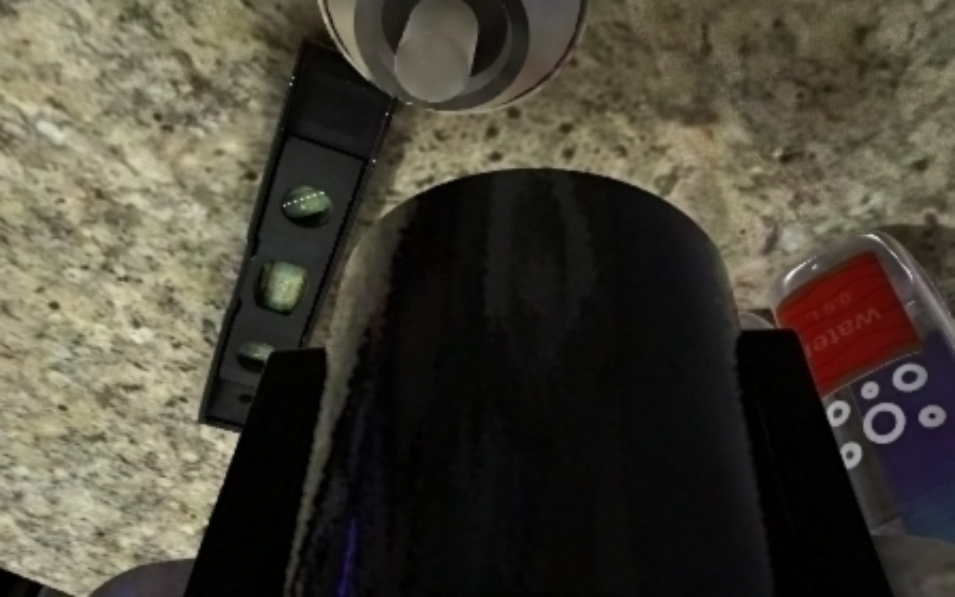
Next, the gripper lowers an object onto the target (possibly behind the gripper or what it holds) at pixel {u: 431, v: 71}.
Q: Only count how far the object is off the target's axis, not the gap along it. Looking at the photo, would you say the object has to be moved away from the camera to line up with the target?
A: No
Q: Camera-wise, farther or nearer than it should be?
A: Farther
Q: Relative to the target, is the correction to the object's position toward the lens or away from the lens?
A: Toward the lens
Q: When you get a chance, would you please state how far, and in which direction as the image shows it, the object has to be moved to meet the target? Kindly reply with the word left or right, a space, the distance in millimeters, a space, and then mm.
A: left 19.2 mm
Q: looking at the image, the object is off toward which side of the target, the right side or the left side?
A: the right side
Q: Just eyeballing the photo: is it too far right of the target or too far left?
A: It's too far right.
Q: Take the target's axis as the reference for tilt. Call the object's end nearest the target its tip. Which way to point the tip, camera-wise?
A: Away from the camera.
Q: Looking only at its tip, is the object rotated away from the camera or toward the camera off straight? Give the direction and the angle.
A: Toward the camera, 5.7°
